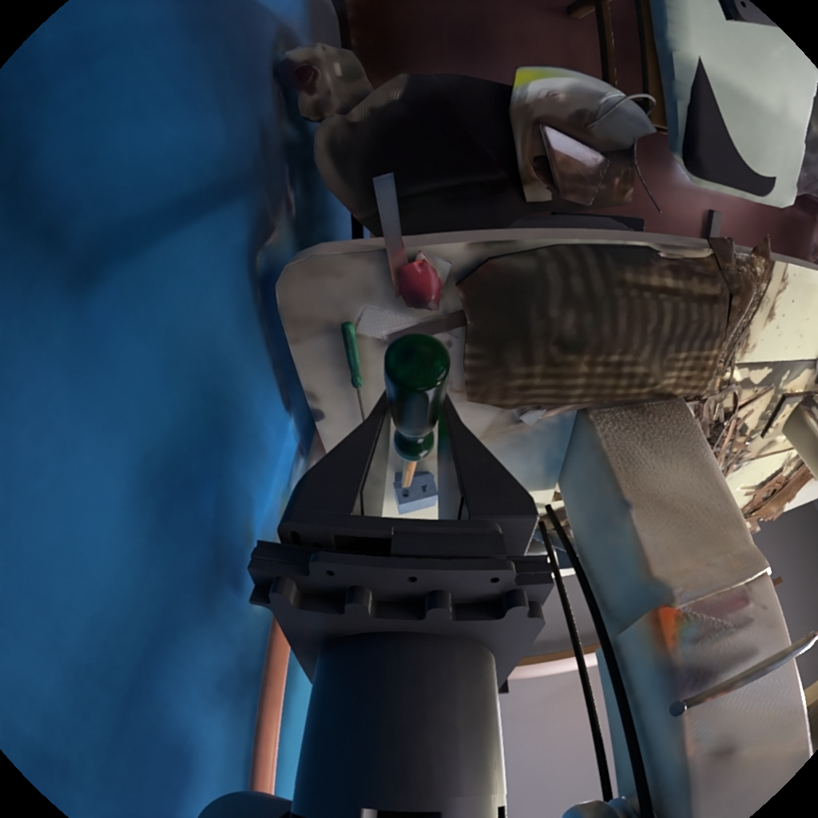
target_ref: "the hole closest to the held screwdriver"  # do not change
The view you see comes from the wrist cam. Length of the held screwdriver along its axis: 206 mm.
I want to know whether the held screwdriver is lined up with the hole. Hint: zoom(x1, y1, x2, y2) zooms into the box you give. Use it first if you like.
zoom(360, 450, 460, 550)
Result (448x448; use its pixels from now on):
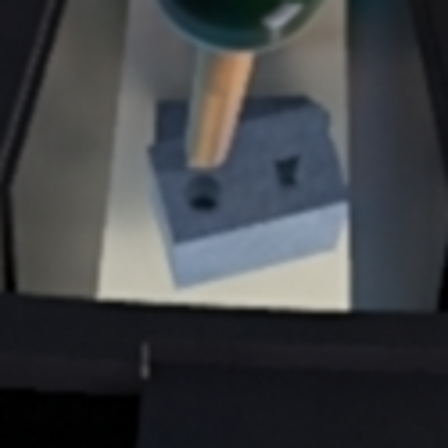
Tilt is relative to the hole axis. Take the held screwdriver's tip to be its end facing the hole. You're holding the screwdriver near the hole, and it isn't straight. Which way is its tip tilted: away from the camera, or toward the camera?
away
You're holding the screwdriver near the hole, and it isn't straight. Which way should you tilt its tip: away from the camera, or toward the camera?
toward
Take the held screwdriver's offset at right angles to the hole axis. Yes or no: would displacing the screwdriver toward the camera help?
Yes
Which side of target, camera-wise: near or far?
Far.
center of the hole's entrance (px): [202, 193]
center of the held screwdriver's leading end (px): [203, 163]
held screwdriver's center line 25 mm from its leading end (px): [205, 133]
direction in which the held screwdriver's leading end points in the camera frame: [-0.02, 0.41, 0.91]
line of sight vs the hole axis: 16°
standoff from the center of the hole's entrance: 1.2 mm
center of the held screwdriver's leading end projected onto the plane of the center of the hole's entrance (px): [203, 165]
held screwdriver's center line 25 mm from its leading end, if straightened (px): [205, 122]
